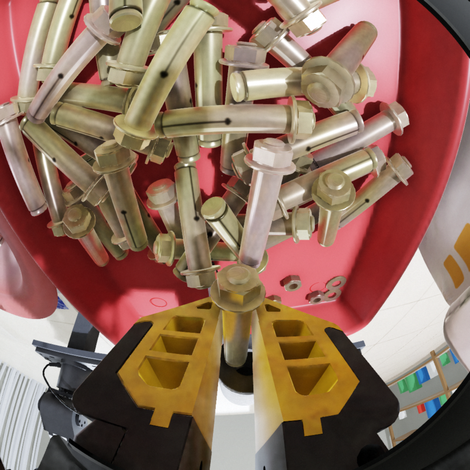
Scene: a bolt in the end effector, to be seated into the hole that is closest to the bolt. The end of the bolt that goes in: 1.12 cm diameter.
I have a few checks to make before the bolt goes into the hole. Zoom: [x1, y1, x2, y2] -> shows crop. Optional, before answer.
[190, 290, 290, 390]
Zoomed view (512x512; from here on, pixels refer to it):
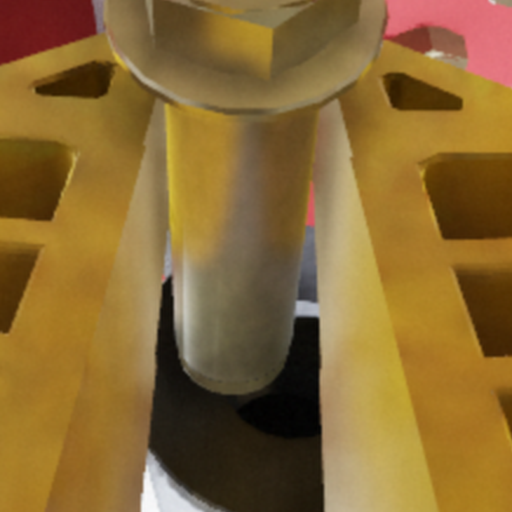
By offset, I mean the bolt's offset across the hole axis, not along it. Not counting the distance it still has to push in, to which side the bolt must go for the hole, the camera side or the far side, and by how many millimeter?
To the camera side, 1.3 mm.
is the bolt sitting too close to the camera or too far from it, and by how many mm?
too far from the camera, 1.3 mm
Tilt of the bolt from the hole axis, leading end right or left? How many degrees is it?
0.0°
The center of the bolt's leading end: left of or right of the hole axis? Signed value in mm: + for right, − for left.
-6.3
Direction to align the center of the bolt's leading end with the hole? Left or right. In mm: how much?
6.3 mm right
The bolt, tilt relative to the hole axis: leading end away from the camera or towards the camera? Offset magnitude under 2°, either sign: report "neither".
towards
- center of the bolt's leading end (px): (232, 349)
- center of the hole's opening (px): (295, 368)
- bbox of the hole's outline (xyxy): [218, 300, 370, 438]
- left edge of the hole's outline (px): (218, 362)
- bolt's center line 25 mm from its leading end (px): (238, 219)
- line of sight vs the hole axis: 18.1°
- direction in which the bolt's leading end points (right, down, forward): [-0.01, 0.84, 0.55]
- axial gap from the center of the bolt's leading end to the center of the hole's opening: 0.7 mm
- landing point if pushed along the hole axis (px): (232, 351)
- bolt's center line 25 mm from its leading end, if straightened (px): (234, 253)
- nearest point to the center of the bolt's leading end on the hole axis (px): (295, 366)
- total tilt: 7.6°
